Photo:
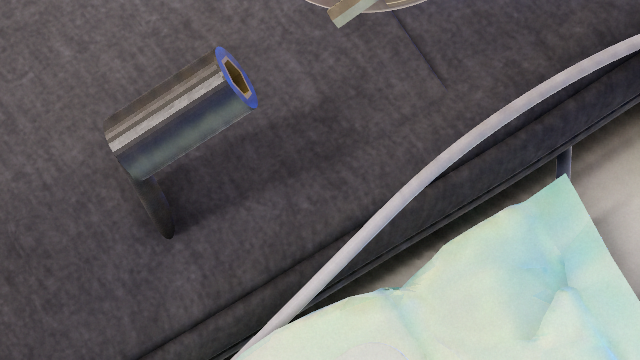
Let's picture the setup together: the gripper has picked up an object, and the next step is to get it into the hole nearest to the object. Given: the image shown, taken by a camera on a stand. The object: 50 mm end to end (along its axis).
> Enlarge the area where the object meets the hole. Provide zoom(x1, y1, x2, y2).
zoom(130, 0, 370, 240)
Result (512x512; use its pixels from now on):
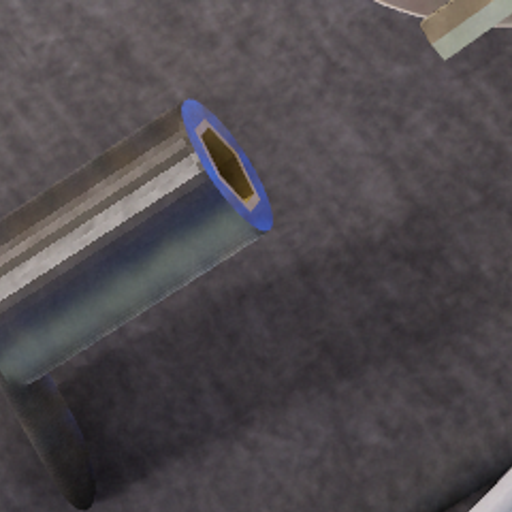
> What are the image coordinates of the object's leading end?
(433, 40)
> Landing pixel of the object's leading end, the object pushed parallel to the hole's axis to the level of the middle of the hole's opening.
(237, 166)
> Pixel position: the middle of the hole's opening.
(227, 165)
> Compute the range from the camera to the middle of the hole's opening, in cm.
51.9 cm
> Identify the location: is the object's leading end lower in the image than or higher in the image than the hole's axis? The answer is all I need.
Lower
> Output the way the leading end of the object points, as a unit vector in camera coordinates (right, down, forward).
[-0.80, 0.55, 0.22]
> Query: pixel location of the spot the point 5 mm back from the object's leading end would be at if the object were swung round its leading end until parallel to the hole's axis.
(470, 16)
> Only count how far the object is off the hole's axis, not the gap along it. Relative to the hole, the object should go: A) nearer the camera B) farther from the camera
A
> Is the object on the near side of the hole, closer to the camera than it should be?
No
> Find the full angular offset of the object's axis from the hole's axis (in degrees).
4
